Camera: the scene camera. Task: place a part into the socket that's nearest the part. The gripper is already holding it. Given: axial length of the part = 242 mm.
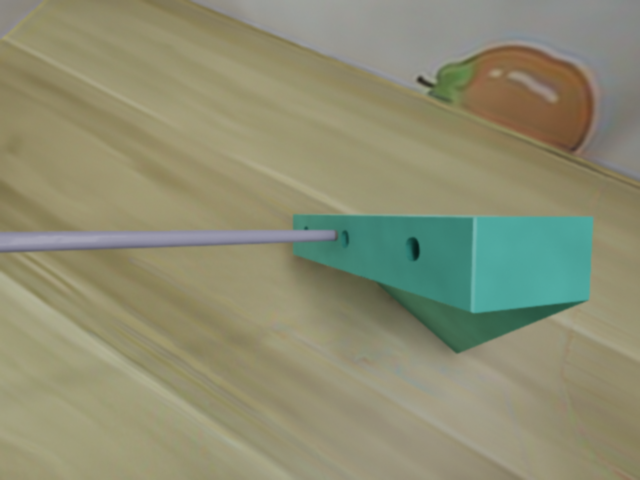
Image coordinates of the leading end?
[336, 235]
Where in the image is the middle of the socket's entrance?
[344, 239]
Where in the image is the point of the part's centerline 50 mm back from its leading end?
[194, 238]
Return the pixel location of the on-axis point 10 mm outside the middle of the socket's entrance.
[319, 239]
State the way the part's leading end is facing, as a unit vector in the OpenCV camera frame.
[0.93, -0.02, 0.37]
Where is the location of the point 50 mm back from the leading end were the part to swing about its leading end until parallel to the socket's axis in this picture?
[194, 238]
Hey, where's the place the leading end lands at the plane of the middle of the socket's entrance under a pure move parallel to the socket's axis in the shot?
[341, 235]
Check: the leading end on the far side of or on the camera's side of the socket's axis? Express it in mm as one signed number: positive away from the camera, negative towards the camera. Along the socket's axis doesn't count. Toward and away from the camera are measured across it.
2.6
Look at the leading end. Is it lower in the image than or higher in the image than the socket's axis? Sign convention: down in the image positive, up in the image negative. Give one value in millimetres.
-1.5
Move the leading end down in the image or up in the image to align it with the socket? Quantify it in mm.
Down, 1.5 mm
